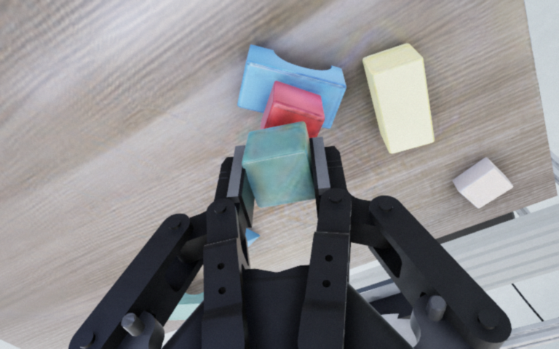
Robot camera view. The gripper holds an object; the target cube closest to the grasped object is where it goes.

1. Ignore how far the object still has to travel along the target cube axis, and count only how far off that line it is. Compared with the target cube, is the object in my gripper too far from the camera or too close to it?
It's too far from the camera.
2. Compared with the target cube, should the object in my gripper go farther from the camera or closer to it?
It should go closer to the camera.
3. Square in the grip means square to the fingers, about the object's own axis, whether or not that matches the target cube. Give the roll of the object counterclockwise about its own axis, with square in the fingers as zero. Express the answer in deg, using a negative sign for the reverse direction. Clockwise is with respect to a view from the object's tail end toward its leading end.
5.5
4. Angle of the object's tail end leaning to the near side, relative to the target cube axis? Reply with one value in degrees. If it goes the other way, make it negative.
0.3
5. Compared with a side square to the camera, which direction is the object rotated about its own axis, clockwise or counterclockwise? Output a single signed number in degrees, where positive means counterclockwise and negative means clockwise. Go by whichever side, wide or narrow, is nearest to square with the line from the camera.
14.9
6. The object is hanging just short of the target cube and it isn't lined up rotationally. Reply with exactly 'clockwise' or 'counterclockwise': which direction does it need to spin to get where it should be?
clockwise
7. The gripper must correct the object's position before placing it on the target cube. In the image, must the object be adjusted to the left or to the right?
To the right
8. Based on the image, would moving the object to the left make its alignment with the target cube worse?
Yes
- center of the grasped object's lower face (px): (282, 149)
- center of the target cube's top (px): (290, 133)
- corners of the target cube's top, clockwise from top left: (273, 102), (326, 119), (306, 161), (257, 146)
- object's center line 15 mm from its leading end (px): (282, 165)
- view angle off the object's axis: 32.9 deg
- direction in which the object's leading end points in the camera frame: [0.03, -0.60, 0.80]
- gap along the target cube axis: 7 mm
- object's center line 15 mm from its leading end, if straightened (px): (282, 165)
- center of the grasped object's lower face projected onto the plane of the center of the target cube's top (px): (282, 142)
